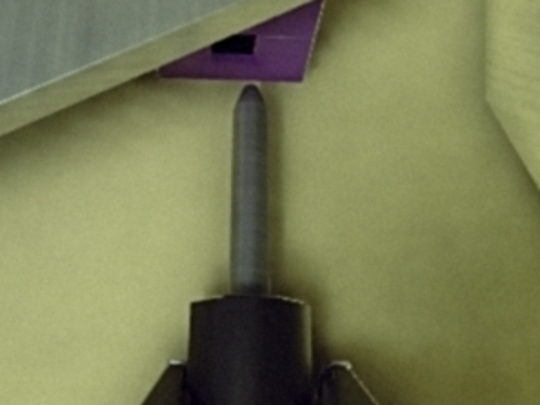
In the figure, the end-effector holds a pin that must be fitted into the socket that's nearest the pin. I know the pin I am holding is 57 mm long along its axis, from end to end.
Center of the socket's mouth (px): (233, 47)
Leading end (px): (250, 85)
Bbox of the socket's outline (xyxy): [211, 35, 256, 58]
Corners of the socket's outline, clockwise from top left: (211, 35), (256, 36), (254, 58), (211, 57)
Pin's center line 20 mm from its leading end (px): (249, 229)
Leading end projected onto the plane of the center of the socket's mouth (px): (251, 53)
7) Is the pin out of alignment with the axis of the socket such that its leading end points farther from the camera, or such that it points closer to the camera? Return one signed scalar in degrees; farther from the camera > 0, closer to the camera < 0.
-1.7
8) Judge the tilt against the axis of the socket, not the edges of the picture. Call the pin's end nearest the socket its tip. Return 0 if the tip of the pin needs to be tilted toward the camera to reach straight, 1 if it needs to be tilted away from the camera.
1
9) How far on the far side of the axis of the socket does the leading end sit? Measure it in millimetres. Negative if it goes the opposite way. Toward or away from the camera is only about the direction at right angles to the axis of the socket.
1.8
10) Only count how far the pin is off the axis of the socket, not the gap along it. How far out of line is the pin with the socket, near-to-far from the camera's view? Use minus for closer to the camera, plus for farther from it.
+1.8 mm
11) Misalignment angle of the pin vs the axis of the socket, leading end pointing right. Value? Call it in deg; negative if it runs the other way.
-0.3
